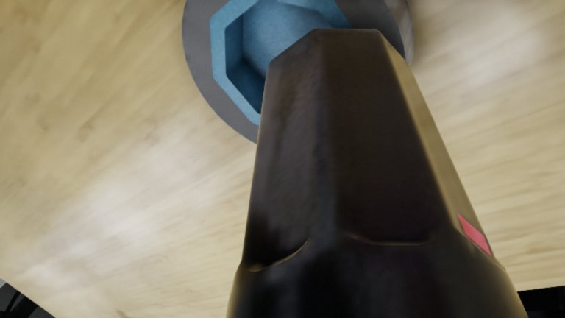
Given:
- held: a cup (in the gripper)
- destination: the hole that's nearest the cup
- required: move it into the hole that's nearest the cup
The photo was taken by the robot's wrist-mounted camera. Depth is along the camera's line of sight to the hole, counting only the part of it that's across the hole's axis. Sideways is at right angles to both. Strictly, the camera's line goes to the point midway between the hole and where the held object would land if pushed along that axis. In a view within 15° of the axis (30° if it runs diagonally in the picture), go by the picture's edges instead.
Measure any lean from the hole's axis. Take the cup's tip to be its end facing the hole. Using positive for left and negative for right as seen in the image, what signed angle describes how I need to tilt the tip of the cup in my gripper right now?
-24°

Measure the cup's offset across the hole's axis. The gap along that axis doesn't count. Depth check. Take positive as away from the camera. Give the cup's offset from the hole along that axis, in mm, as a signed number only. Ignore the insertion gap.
-13.4

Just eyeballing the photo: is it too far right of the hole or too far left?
It's too far right.

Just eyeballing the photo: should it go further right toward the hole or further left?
It should go further left.

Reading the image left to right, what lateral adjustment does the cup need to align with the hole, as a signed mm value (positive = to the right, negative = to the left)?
-19.6 mm

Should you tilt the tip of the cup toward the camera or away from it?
away

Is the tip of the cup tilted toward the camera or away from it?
toward
